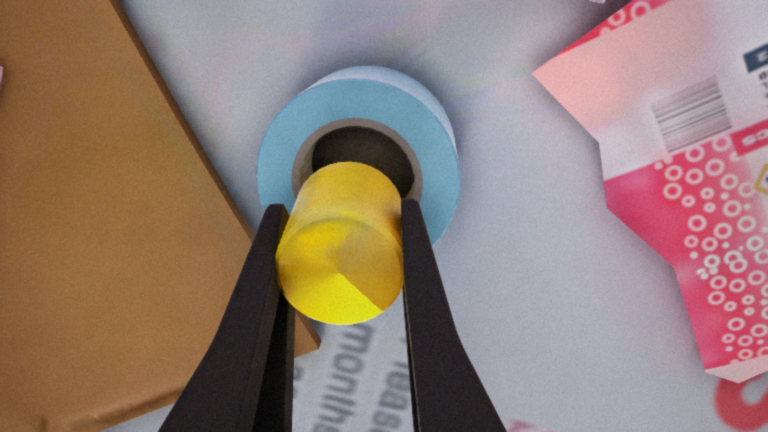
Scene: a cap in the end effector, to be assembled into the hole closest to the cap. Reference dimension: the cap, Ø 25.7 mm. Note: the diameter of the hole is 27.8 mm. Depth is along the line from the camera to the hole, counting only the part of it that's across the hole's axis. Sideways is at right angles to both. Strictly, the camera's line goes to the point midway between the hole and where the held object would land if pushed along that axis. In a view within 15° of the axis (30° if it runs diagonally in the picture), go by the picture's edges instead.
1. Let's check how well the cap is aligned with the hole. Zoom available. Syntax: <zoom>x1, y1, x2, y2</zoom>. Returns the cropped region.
<zoom>250, 80, 500, 330</zoom>
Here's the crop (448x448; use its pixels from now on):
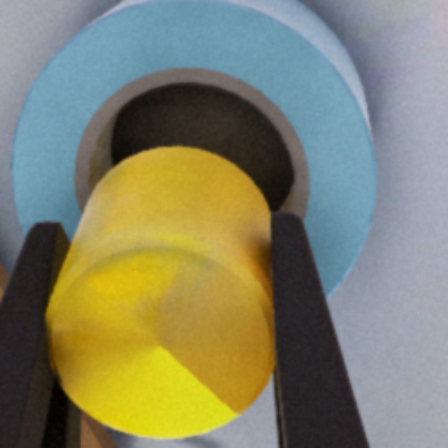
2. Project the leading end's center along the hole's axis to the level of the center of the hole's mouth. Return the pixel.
(180, 231)
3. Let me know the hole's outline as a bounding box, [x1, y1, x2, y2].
[88, 82, 295, 281]
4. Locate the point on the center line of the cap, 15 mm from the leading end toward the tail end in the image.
(169, 287)
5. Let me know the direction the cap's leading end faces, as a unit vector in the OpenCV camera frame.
[0.01, -0.41, 0.91]
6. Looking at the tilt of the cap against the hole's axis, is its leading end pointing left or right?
Left
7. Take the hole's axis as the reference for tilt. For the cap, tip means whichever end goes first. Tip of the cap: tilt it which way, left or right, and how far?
5.0° to the right
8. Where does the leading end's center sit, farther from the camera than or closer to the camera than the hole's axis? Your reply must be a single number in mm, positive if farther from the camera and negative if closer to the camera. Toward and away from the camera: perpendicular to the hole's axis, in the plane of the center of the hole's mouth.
+7
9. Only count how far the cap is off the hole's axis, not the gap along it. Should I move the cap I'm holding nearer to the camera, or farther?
I should move it nearer.
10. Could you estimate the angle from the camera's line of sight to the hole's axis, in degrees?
18.4
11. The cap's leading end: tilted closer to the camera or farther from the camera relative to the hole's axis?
Closer
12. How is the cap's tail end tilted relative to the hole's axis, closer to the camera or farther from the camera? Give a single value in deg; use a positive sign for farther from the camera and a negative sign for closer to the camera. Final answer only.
+2.3
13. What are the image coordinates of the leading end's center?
(178, 237)
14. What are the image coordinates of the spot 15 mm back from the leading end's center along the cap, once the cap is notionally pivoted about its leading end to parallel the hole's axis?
(161, 279)
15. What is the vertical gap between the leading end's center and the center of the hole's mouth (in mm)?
3
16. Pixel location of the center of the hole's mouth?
(191, 185)
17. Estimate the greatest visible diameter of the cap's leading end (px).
192
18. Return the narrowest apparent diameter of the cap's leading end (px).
174
